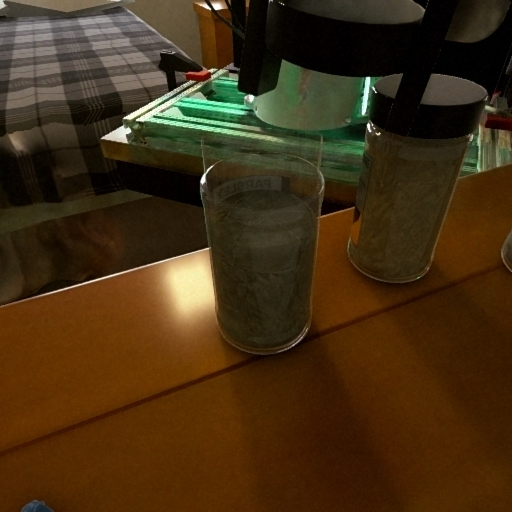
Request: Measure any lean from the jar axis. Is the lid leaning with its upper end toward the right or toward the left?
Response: Its upper end is leaning toward the right.

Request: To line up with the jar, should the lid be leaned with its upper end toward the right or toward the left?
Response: Its upper end should be leaned toward the left.

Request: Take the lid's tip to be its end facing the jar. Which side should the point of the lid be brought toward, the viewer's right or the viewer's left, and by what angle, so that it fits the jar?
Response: The viewer's right, 6°

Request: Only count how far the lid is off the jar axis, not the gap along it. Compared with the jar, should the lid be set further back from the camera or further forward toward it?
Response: Further forward

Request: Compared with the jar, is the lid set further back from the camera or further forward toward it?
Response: Further back

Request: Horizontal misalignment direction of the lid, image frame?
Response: right

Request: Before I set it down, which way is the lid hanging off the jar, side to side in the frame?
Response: Right

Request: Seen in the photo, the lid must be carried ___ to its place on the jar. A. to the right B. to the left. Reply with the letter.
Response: B

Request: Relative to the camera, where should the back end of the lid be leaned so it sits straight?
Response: Away from the camera

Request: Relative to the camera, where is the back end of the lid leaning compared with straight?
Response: Toward the camera
